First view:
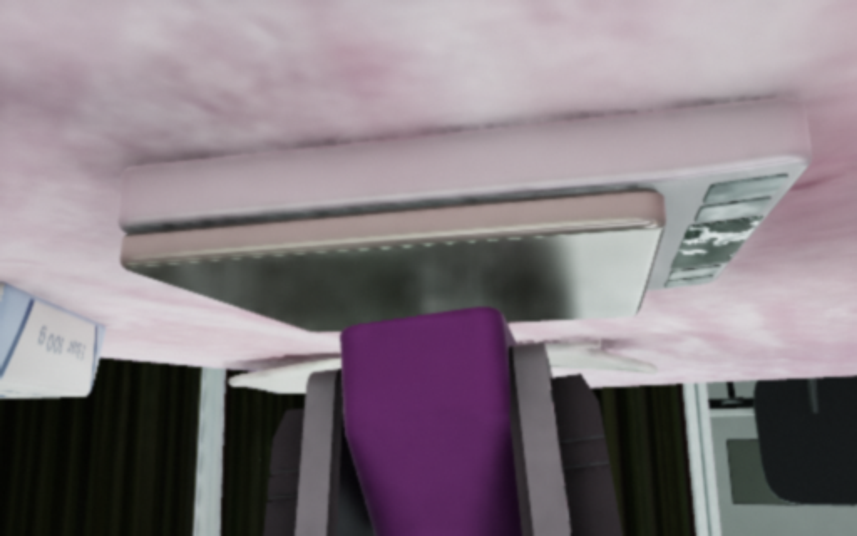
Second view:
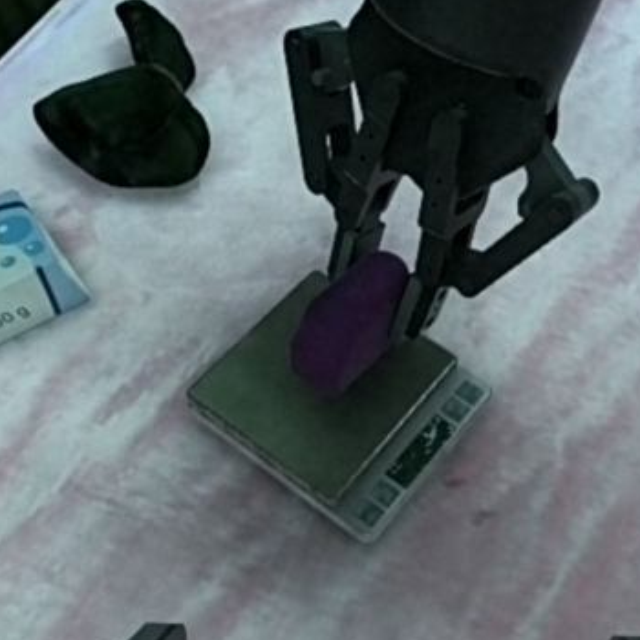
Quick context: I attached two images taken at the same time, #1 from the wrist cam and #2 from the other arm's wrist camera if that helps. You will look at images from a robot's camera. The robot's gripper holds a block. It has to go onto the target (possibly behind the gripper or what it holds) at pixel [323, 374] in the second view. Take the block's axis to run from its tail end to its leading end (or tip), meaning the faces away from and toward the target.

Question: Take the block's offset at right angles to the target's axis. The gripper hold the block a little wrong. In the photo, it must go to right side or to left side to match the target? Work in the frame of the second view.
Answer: Left side
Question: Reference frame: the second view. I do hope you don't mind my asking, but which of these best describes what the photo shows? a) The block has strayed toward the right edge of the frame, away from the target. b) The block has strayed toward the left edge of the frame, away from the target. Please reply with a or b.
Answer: a
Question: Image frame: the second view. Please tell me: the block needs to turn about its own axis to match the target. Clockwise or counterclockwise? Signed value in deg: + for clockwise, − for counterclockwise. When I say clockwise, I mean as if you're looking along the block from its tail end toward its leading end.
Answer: -1
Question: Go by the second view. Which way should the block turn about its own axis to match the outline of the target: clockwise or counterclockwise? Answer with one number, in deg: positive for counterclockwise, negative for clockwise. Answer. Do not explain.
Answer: 1
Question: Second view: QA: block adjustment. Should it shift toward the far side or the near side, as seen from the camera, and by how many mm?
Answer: Near side, 6 mm
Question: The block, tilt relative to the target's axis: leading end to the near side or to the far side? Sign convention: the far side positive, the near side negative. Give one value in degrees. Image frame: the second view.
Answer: -1
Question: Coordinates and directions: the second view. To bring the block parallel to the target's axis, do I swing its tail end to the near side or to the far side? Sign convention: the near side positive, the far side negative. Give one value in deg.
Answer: 1
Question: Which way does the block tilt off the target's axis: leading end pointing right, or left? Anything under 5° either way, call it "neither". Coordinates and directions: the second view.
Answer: left
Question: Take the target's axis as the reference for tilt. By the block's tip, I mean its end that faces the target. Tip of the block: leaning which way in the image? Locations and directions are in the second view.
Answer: Left
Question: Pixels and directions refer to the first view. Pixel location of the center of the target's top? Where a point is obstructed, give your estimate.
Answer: (431, 297)
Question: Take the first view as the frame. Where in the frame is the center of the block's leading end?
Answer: (450, 355)
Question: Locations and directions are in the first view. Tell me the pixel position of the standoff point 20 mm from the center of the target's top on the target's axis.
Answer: (433, 387)
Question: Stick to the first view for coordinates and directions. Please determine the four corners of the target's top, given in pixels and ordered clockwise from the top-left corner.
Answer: (104, 266), (674, 224), (639, 317), (310, 333)
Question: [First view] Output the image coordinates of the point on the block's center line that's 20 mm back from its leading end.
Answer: (460, 458)
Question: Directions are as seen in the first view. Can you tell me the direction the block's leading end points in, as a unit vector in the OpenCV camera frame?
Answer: [-0.09, -0.94, 0.33]
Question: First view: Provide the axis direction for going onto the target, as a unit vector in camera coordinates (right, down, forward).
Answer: [-0.02, -0.98, 0.21]
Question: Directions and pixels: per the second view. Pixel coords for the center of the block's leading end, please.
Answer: (353, 343)
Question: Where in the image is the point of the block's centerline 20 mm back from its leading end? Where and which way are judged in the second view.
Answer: (356, 315)
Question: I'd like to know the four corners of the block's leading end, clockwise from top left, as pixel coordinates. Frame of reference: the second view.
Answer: (285, 366), (373, 289), (416, 320), (331, 402)
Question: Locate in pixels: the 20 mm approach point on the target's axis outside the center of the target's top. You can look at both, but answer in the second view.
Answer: (319, 350)
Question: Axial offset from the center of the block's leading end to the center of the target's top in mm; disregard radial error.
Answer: 15 mm
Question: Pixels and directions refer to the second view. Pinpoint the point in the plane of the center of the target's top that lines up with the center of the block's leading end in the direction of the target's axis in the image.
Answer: (355, 360)
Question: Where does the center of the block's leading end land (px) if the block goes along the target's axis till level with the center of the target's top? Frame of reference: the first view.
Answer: (448, 282)
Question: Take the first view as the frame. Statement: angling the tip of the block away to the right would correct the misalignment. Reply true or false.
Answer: true
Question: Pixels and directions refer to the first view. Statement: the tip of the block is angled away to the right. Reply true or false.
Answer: false
